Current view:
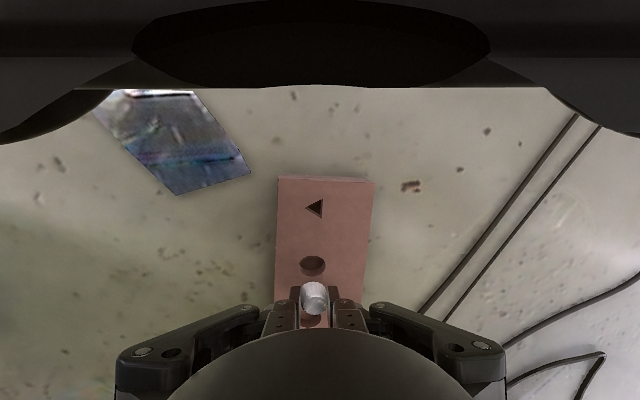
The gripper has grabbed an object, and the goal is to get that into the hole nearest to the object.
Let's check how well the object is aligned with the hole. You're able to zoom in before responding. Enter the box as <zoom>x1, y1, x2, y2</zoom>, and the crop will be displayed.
<zoom>260, 220, 360, 320</zoom>
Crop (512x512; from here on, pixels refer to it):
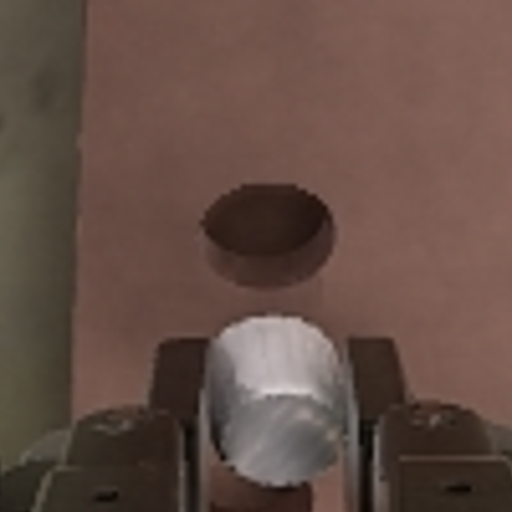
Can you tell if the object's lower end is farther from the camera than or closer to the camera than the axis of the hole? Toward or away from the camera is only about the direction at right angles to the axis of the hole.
Farther
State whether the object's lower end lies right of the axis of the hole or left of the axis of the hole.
Left
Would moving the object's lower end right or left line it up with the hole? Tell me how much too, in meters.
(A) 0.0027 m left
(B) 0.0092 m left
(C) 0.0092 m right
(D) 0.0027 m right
D
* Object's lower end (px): x=270, y=368
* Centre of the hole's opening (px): x=268, y=237
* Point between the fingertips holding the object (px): x=275, y=410
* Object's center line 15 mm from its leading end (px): x=280, y=434
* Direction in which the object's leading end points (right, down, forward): [-0.11, -0.18, 0.98]
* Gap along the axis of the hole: 0.0171 m
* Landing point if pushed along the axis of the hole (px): x=260, y=302
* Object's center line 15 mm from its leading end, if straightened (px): x=280, y=438
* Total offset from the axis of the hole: 0.0108 m
